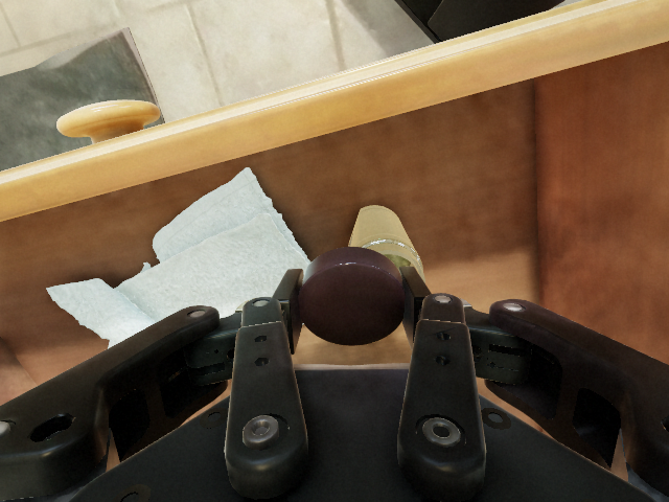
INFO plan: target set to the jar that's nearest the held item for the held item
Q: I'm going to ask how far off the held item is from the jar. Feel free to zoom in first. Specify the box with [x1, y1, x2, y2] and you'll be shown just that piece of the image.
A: [220, 100, 510, 390]
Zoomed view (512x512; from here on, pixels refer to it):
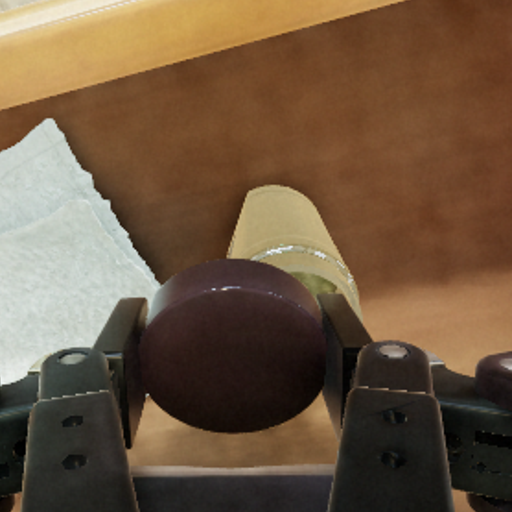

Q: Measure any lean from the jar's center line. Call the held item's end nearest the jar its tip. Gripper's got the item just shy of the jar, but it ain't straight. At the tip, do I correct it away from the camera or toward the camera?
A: Away

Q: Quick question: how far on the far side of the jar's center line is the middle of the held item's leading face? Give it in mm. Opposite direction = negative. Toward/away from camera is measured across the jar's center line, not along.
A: -10.9

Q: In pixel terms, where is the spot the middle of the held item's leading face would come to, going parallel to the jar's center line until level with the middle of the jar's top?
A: (232, 299)

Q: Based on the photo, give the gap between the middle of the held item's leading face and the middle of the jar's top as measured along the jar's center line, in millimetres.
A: 20.5 mm

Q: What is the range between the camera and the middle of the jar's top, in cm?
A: 16.3 cm

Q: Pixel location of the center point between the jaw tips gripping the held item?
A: (233, 330)

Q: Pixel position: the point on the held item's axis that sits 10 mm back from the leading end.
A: (233, 362)

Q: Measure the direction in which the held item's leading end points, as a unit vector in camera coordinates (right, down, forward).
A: [0.03, -0.53, 0.85]

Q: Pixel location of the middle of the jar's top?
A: (293, 328)

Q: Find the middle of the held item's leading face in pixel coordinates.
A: (232, 334)
